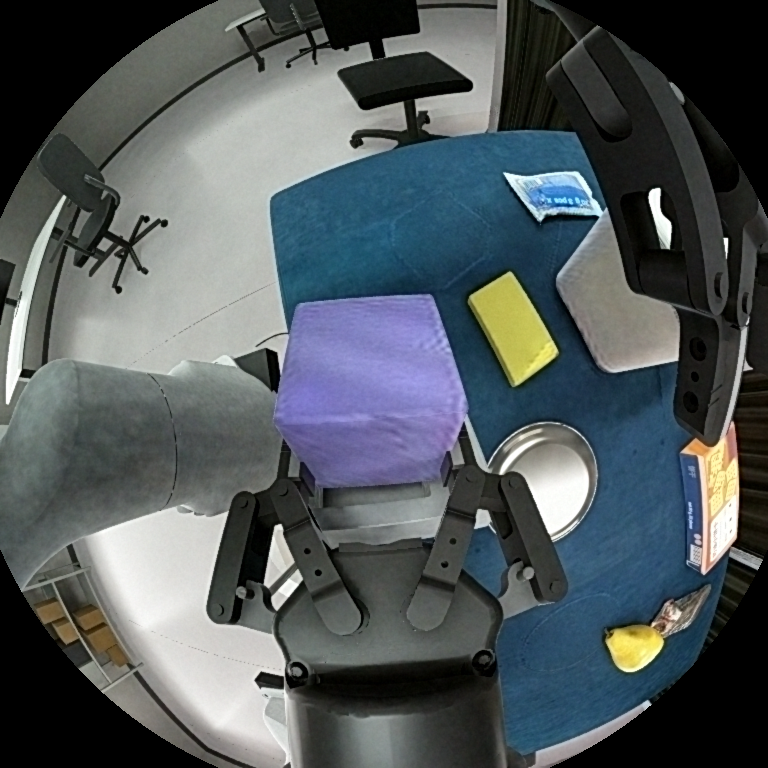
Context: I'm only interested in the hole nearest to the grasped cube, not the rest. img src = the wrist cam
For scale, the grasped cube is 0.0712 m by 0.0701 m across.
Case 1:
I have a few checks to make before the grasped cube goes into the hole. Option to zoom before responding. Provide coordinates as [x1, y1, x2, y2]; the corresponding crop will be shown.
[250, 290, 540, 580]
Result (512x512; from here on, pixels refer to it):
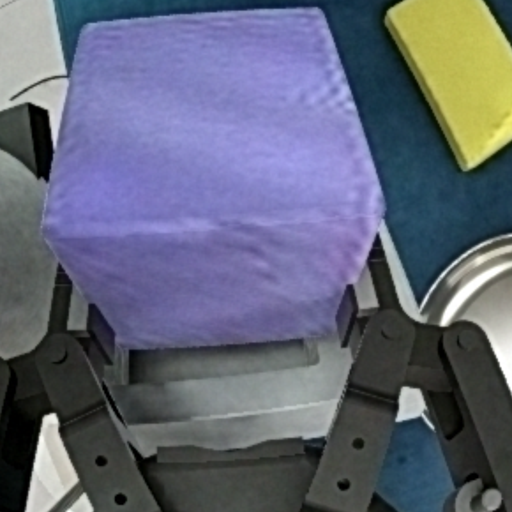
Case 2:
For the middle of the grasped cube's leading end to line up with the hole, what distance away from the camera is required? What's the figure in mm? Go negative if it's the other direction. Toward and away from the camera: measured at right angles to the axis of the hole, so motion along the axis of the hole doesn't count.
-2.8
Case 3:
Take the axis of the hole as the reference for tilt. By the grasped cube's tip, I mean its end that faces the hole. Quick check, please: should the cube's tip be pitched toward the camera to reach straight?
Yes
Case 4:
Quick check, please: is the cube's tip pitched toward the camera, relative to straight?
No
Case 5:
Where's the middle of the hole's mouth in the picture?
(206, 290)
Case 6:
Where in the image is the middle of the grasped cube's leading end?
(220, 248)
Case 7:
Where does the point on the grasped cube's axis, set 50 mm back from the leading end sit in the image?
(210, 156)
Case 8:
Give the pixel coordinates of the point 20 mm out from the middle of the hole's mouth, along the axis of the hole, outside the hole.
(201, 257)
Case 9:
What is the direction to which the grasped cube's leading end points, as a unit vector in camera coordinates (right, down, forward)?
[0.02, 0.62, 0.78]
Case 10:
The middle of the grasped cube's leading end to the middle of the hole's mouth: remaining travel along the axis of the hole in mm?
20.0 mm
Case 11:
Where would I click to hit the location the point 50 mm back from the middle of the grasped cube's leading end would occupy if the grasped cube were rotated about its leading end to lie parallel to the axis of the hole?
(207, 134)
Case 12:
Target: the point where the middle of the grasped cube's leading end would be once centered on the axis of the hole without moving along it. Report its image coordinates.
(201, 257)
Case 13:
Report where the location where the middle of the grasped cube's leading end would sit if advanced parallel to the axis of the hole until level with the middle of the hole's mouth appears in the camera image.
(223, 282)
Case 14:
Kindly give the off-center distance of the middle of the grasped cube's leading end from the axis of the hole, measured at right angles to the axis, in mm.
7.2 mm
